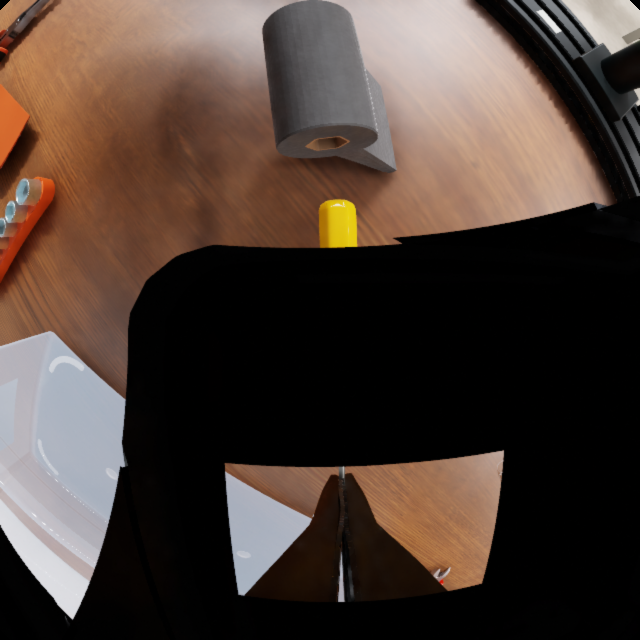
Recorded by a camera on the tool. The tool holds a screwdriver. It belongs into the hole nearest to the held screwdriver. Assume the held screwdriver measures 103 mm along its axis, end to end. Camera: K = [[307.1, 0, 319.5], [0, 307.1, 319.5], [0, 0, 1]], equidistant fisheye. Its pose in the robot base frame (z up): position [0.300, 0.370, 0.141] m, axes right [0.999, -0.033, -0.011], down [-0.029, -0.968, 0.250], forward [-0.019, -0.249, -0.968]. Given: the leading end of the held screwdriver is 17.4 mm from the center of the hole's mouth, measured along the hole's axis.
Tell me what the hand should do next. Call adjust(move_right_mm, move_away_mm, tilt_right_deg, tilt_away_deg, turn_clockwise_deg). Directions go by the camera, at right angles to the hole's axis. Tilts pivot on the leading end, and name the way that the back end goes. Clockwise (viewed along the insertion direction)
adjust(-0.3, 2.6, 6, 3, 0)
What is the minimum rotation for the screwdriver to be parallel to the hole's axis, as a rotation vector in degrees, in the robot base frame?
[3, 0, 6]
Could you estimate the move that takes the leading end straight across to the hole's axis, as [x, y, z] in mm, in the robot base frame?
[-0.1, 0.0, -2.6]
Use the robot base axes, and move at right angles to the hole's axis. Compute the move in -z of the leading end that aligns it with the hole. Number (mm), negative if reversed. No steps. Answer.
2.6
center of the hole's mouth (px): [327, 143]
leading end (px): [337, 200]
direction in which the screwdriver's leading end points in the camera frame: [-0.03, -0.98, -0.20]
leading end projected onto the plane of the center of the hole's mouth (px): [328, 140]
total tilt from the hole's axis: 6.5°
